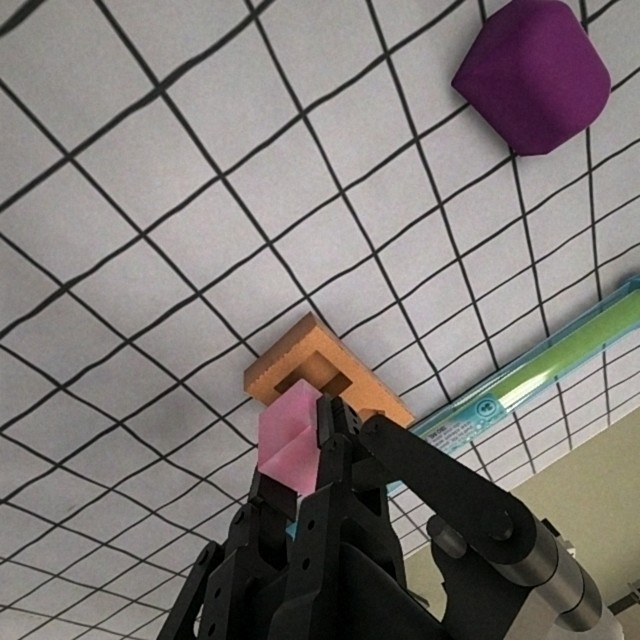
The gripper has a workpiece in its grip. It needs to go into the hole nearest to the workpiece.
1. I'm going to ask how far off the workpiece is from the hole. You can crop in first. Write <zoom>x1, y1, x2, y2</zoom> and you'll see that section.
<zoom>220, 310, 410, 500</zoom>
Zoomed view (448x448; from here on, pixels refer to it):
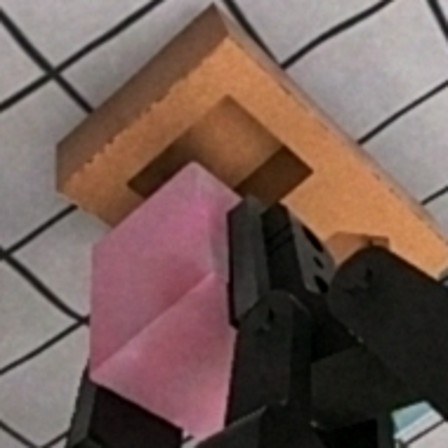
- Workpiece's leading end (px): [192, 241]
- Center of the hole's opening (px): [222, 178]
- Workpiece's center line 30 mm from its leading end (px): [211, 347]
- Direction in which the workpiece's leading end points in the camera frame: [-0.18, -0.43, 0.89]
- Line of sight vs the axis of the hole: 40°
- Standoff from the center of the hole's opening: 17.1 mm
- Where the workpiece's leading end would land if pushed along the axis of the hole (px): [180, 195]

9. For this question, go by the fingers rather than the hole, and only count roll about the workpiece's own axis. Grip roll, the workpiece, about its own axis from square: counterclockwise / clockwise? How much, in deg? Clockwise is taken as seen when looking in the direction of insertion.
0°

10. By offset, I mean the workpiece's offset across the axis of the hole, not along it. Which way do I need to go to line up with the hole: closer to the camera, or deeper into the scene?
Closer to the camera.

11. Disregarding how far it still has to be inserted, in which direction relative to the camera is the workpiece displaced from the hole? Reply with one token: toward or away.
away

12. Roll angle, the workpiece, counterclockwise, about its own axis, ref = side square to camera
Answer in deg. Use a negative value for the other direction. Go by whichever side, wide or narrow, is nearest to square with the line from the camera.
35

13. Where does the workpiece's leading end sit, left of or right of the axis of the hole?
Left

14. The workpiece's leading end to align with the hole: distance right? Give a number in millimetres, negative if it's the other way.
11.7
